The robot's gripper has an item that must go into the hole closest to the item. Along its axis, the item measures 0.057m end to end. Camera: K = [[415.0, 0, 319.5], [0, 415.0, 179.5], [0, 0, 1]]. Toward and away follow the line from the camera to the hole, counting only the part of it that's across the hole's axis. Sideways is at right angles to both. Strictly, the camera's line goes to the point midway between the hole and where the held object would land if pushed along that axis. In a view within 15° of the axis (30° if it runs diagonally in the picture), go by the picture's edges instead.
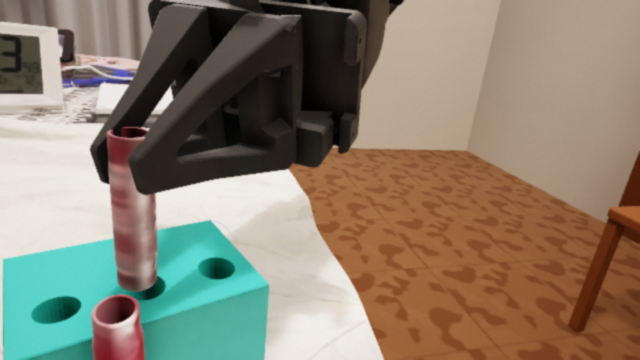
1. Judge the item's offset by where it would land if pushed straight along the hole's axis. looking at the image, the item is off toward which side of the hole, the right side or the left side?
the left side
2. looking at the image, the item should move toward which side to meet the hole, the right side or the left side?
the right side
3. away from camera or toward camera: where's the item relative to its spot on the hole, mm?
toward camera, 1 mm
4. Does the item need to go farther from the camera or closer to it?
Farther from the camera, by 1 mm.
